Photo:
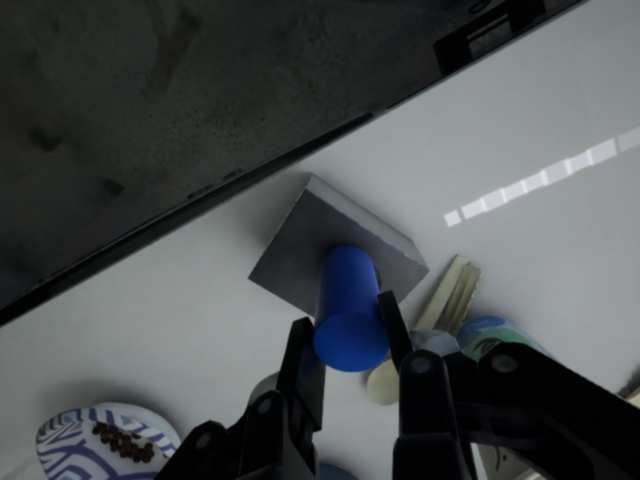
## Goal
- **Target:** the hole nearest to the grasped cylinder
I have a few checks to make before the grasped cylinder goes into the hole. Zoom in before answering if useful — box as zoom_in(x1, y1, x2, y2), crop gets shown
zoom_in(240, 190, 440, 390)
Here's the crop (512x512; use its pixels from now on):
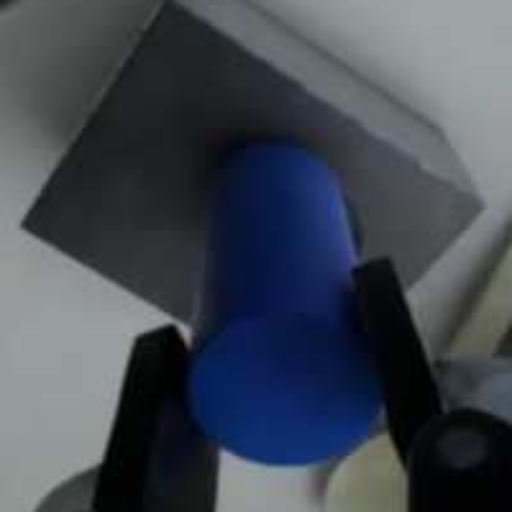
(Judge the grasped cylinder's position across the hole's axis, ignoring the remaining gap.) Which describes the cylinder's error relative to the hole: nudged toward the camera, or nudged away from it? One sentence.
It's nudged toward the camera.
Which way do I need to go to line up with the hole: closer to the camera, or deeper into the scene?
Deeper into the scene.
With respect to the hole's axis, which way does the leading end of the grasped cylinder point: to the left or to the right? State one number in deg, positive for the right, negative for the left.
0
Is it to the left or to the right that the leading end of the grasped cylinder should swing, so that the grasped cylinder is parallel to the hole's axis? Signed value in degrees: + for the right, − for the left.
0
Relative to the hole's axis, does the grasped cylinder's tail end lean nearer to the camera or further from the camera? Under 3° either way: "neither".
neither
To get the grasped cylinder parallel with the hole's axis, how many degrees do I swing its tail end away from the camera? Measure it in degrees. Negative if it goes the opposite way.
-1
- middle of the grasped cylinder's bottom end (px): (273, 204)
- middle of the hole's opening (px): (296, 238)
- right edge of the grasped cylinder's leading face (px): (342, 200)
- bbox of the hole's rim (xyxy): [229, 177, 362, 294]
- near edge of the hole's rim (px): (292, 177)
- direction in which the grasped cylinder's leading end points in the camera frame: [0.06, -0.39, 0.92]
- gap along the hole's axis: 4 mm
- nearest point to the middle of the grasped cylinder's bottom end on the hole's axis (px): (296, 246)
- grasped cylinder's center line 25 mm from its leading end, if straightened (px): (275, 264)
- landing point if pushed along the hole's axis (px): (273, 196)
